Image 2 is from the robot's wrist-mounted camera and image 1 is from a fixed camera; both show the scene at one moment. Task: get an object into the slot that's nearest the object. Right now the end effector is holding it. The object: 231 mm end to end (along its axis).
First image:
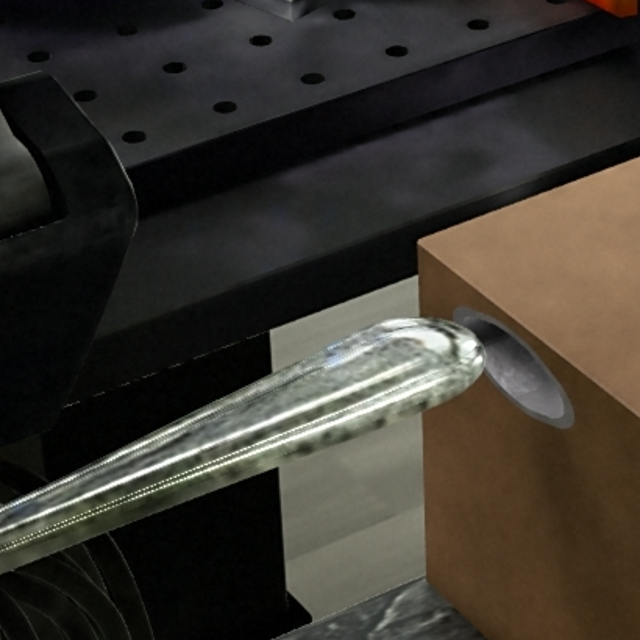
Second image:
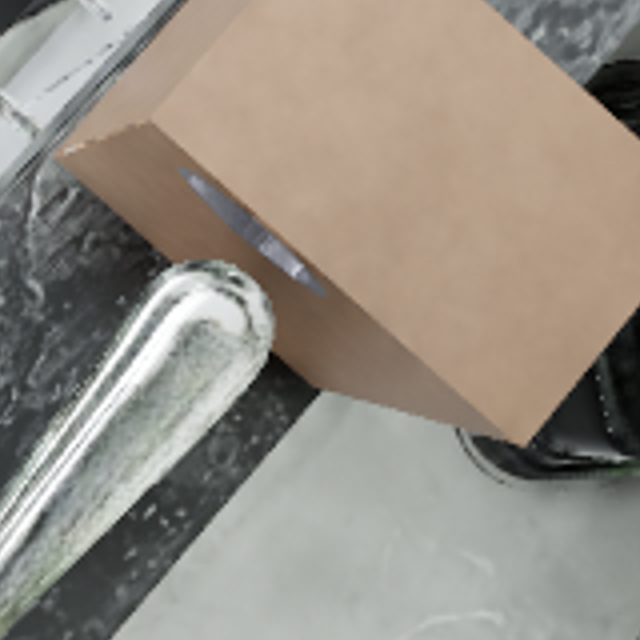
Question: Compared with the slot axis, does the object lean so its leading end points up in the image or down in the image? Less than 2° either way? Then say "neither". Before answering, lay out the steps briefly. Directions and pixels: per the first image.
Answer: Leading end at (471, 336)
50 mm back along its center line: (190, 456)
If it were straight, that would be at (189, 449)
The difference has a component of 7.2 px down in the image
At about 6.87 px/mm, that's 7.2 / 6.87 = 1.0 mm
Its rear end leans asin(1.0 / 50) = 1° that way, so its leading end points up in the image
Answer: neither
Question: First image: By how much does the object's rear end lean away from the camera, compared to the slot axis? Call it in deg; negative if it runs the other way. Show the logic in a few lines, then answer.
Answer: If it were straight, the object would be seen about 62° from end-on
It's seen about 63° from end-on
Its rear end leans 63 - 62 = 1° away from the camera, so its leading end points towards the camera
Answer: 1
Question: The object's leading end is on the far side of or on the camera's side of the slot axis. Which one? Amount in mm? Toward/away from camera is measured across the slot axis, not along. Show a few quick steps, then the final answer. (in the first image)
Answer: The first image: leading end at (471, 336), slot at (511, 366)
The second image: leading end at (249, 278), slot at (252, 232)
Let g be the gap along the axis, d the offset away from the first image's camera, and s the offset downward in the first image
s ≈ -6.7 mm
In the first image it looks 4.0 mm out along the axis: 0.88 g + 0.47 d = 4.0
In the second image it looks 4.2 mm across the axis (right is positive): -0.92 d + 0.4 s = 4.2
Solving: g = 8.5 mm, d = -7.5 mm
Answer: camera's side, 7.5 mm
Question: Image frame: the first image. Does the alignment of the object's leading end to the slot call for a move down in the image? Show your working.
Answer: Leading end at (471, 336), slot at (511, 366)
Gap along the axis ≈ 8.6 mm
Pushed straight in, it lands at (517, 318)
Its miss has a component of 42.7 px up in the image
Scale that way ≈ 6.36 px/mm
Offset = 42.7 / 6.36 = 6.7 mm
Answer: yes
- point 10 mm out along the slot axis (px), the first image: (459, 387)
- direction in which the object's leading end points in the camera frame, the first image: [0.82, -0.34, 0.47]
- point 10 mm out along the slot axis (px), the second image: (214, 277)
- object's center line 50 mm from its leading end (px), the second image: (44, 519)
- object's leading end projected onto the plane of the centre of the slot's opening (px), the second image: (284, 237)
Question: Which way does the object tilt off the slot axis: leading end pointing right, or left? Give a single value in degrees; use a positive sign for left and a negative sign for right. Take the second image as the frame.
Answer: 0
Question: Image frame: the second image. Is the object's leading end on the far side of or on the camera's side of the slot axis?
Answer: camera's side
